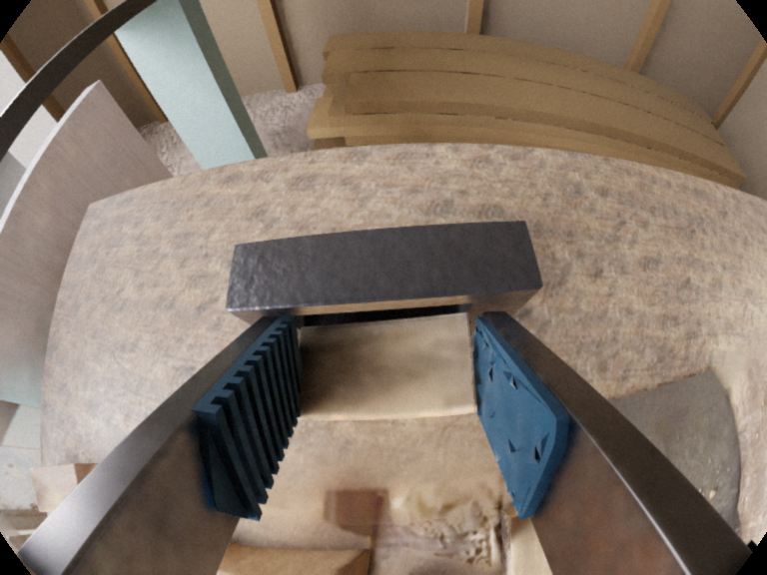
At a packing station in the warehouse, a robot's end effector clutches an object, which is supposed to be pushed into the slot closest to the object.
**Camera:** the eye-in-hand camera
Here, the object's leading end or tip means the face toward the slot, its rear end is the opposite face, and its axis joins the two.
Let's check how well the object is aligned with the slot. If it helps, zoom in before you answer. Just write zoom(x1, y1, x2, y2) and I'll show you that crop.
zoom(240, 140, 630, 530)
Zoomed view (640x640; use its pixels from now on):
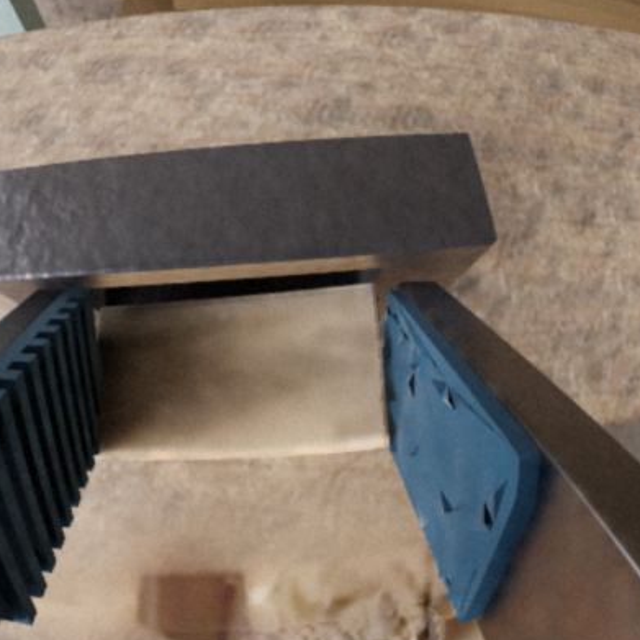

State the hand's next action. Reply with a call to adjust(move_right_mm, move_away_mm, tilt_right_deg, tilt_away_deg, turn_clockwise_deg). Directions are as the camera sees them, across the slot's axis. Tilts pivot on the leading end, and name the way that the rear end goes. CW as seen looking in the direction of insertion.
adjust(-1.7, -2.7, 1, 1, 7)

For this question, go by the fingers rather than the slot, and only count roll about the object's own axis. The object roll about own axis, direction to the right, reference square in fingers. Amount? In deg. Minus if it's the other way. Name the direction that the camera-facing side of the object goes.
-10

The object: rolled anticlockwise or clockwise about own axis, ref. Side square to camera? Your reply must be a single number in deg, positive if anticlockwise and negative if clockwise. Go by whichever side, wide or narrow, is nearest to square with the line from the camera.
+10
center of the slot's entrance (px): [228, 296]
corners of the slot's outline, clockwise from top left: [70, 289], [382, 267], [363, 299], [105, 317]
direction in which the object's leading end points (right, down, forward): [-0.04, -0.92, 0.39]
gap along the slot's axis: 1.1 mm
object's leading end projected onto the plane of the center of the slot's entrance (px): [239, 300]
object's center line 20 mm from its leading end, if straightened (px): [246, 429]
